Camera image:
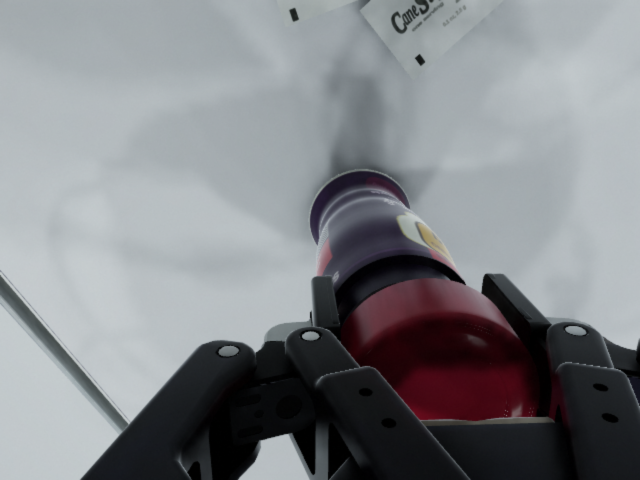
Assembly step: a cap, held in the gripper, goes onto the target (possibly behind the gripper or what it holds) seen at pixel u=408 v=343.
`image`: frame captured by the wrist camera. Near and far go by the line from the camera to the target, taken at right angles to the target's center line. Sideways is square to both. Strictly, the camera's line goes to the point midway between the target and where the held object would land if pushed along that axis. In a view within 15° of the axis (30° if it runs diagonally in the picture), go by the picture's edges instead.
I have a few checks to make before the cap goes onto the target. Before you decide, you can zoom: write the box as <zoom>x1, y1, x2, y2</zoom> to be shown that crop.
<zoom>290, 210, 560, 480</zoom>
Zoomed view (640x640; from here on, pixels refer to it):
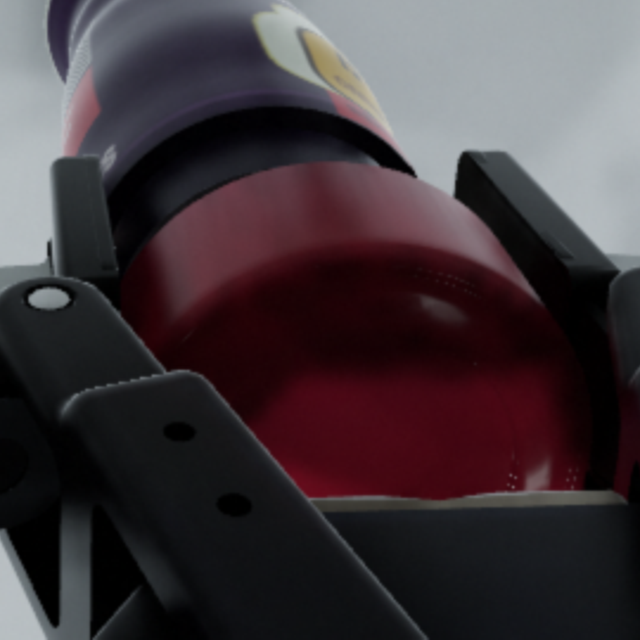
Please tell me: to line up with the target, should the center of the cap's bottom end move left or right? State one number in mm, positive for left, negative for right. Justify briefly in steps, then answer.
Leading end at x=313, y=358, target at x=280, y=315
Gap along the axis ≈ 10.9 mm
Pushed straight on, it lands at x=292, y=306
Its miss has a component of 14.6 px right
Scale that way ≈ 7.98 px/mm
Offset = 14.6 / 7.98 = 1.8 mm
=> 1.8
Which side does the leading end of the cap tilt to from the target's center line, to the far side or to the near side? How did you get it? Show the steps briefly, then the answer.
If it were straight, the cap would be seen about 38° from end-on
It's seen about 34° from end-on
Its tail end leans 38 - 34 = 4° to the near side, so its leading end points to the far side
=> Far side
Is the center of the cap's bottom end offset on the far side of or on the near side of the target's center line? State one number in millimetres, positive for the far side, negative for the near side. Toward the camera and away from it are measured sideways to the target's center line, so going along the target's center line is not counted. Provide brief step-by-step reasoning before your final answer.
Leading end at x=313, y=358, target at x=280, y=315
Gap along the axis ≈ 10.9 mm
Pushed straight on, it lands at x=292, y=306
Its miss has a component of 3.9 px to the near side
Scale that way ≈ 6.62 px/mm
Offset = 3.9 / 6.62 = 0.6 mm
=> -0.6
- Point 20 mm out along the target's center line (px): x=319, y=416
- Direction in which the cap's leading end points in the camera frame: [-0.03, -0.32, 0.95]
